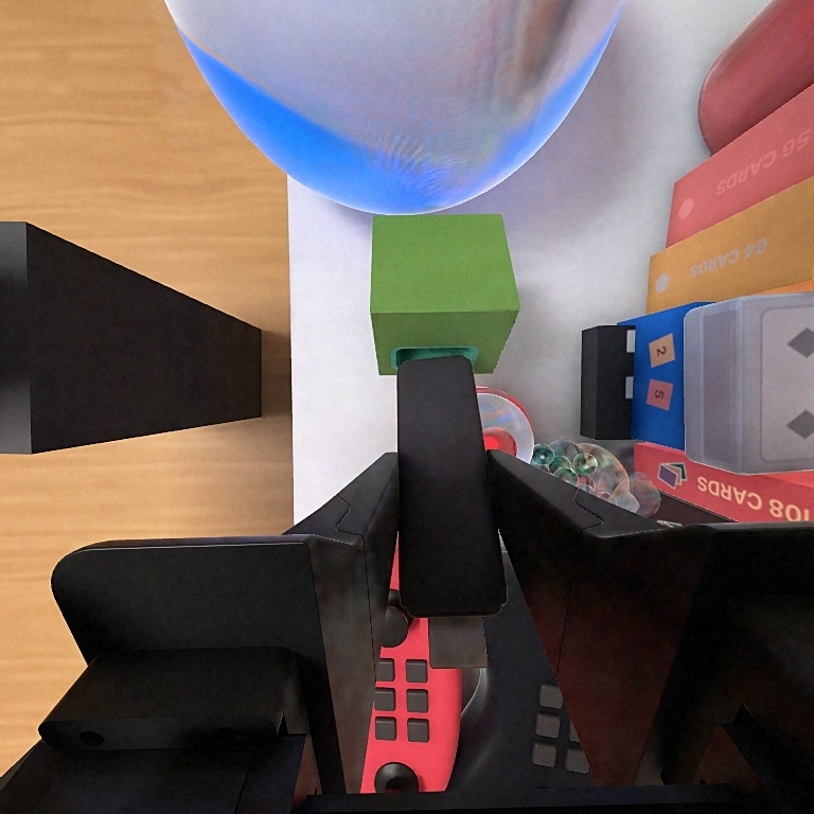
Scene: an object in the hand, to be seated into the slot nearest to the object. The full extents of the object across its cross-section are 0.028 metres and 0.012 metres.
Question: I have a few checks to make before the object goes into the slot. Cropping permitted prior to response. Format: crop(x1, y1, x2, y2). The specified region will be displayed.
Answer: crop(160, 210, 580, 630)
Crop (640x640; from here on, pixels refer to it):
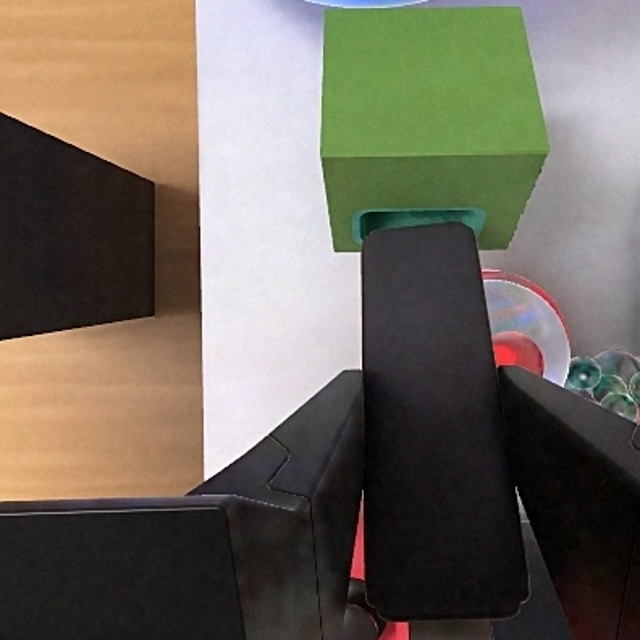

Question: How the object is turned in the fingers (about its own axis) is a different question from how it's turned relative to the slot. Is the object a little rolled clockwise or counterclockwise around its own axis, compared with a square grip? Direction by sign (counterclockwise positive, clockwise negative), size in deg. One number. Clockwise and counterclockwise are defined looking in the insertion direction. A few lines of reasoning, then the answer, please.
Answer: Across its leading end, its midline runs from [371, 240] to [464, 230]
Square in the fingers, that would run from [370, 236] to [464, 234]
So it's rolled about 7° counterclockwise
Answer: 7

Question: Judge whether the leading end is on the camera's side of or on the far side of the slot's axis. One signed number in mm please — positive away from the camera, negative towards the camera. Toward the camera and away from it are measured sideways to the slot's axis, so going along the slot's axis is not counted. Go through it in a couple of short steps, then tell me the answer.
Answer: Leading end at [417, 235], slot at [417, 227]
Gap along the axis ≈ 8.5 mm
Pushed straight in, it lands at [415, 207]
Its miss has a component of 20.0 px towards the camera
Scale that way ≈ 2.13 px/mm
Offset = 20.0 / 2.13 = 9.4 mm
Answer: -9.4

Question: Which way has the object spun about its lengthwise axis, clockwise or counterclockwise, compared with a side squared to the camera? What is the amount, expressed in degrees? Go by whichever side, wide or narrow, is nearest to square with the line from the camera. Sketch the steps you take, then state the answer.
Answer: Across its leading end, its midline runs from [371, 240] to [464, 230]
Square to the camera, that would run from [371, 239] to [464, 231]
So it's rolled about 1° counterclockwise
Answer: Counterclockwise, 1°

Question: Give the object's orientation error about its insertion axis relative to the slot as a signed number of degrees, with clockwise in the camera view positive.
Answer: -8°

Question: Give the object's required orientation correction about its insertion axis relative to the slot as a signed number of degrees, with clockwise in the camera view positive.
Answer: 8°

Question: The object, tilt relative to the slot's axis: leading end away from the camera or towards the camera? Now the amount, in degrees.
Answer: Away, 7°

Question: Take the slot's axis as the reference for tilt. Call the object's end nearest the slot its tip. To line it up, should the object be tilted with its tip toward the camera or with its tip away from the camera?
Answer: Tilt it 7° with its tip toward the camera.
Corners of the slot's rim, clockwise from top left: [358, 211], [480, 209], [470, 241], [360, 243]
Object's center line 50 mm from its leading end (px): [433, 429]
